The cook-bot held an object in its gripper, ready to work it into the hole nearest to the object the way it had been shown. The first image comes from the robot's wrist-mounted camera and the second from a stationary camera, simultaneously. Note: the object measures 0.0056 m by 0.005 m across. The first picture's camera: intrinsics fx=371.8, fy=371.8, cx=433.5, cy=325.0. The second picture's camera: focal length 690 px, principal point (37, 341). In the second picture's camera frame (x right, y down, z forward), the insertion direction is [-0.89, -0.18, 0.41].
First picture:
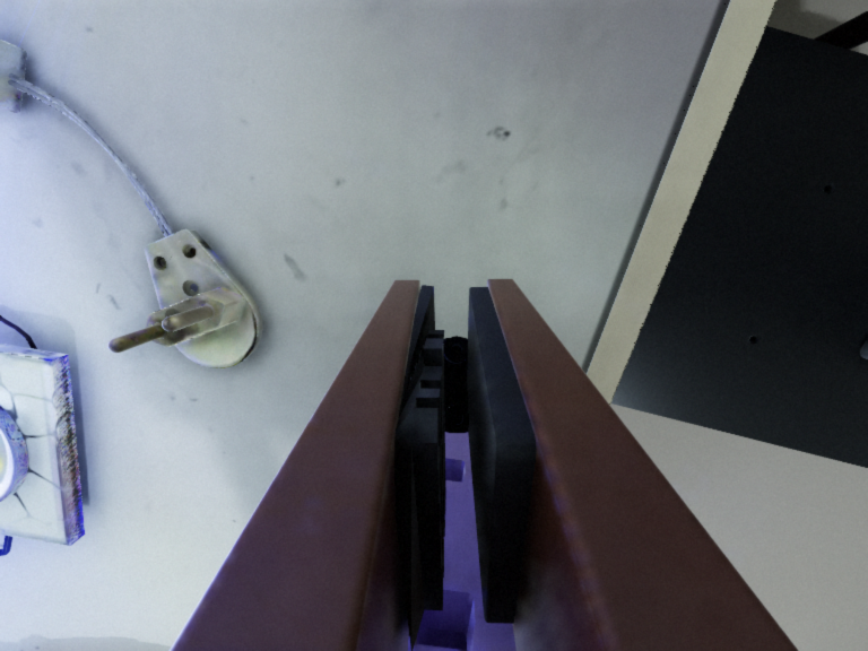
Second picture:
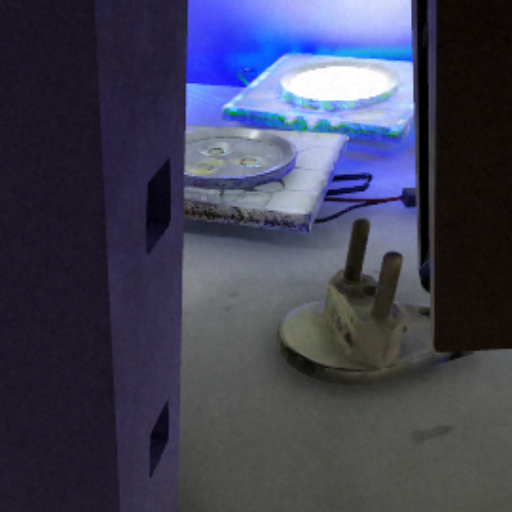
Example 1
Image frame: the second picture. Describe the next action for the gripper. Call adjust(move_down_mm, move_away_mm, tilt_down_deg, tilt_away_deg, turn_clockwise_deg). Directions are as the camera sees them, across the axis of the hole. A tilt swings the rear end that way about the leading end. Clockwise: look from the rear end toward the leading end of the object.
adjust(-3.8, -4.5, -20, -19, 0)
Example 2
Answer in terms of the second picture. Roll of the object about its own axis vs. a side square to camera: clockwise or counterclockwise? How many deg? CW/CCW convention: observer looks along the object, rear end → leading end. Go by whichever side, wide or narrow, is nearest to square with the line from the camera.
23° counterclockwise
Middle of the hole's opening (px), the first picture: (445, 616)
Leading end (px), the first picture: (457, 433)
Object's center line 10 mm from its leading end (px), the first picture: (456, 376)
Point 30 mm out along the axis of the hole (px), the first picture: (468, 478)
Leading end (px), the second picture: (430, 264)
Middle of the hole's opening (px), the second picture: (159, 205)
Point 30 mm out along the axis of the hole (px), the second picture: (396, 229)
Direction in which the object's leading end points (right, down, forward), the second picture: [-0.90, -0.45, 0.03]
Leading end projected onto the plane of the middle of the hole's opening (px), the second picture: (164, 233)
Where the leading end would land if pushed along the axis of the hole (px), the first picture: (433, 587)
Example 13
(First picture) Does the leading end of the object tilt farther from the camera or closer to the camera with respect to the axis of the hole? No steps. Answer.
Closer
